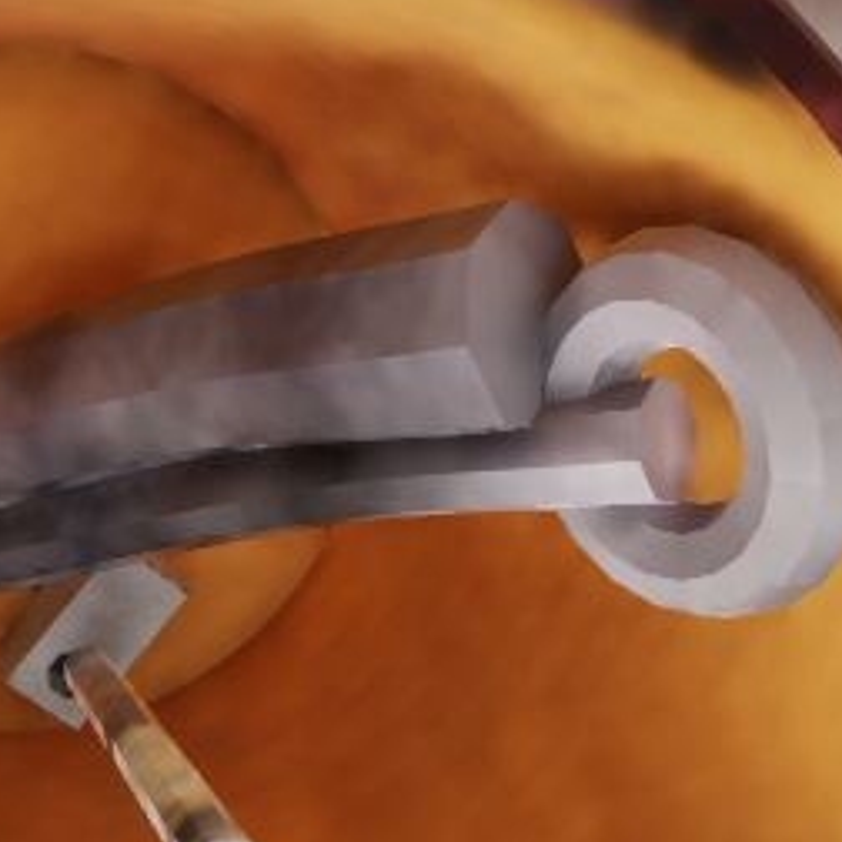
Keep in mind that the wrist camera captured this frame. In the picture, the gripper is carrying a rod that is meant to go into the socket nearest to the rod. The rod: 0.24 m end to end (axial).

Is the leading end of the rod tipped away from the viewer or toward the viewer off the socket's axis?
Away

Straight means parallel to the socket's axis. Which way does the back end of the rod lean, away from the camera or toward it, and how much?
Toward the camera, 7 degrees.

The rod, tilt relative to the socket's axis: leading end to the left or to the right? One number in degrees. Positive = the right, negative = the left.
-4

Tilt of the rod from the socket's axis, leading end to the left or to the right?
Left

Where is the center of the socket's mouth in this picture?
x=72, y=675

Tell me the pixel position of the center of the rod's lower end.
x=86, y=667

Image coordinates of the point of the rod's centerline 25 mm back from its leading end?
x=105, y=695

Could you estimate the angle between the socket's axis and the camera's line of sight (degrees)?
22

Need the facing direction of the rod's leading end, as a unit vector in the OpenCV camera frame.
[-0.35, -0.07, 0.94]

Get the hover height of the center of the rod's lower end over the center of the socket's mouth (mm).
1.6

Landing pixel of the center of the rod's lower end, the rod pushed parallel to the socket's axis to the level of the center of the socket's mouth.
x=85, y=665

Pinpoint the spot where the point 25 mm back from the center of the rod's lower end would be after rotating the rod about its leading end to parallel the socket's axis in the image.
x=102, y=710
